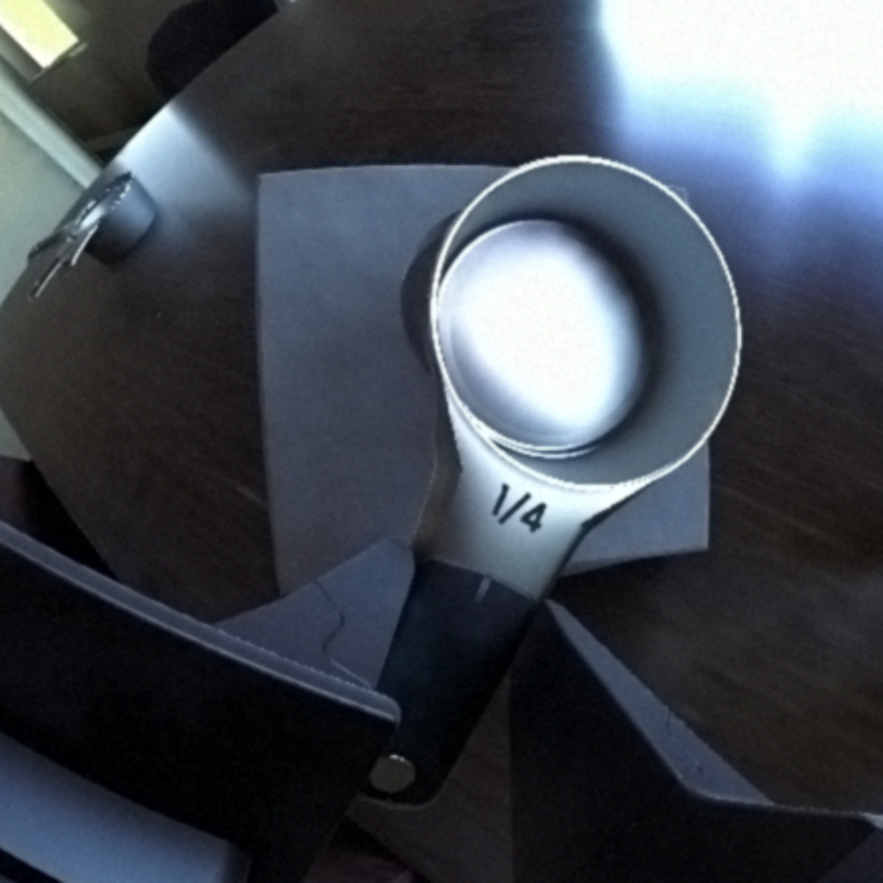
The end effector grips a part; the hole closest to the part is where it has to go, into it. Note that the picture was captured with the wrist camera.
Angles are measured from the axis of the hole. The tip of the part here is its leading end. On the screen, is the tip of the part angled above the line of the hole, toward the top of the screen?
Yes
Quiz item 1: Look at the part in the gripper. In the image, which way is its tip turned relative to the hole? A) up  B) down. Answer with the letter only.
A
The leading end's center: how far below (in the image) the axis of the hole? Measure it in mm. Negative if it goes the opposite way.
12.6
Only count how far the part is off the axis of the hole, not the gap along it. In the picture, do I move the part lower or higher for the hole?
Move it higher in the picture.
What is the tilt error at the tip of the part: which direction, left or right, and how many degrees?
Left, 2°
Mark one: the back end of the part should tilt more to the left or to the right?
left
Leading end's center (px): (551, 333)
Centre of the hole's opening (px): (512, 303)
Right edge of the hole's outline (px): (614, 312)
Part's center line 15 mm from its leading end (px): (580, 326)
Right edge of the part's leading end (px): (660, 343)
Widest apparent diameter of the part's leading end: 251 px
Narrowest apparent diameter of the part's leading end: 234 px
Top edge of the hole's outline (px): (511, 202)
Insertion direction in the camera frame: [-0.17, -0.16, 0.97]
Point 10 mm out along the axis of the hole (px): (523, 294)
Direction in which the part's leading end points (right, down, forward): [-0.20, -0.22, 0.95]
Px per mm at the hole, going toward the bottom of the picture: 3.7
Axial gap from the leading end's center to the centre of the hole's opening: 27.8 mm
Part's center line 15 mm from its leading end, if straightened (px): (577, 320)
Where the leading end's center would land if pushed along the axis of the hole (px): (515, 350)
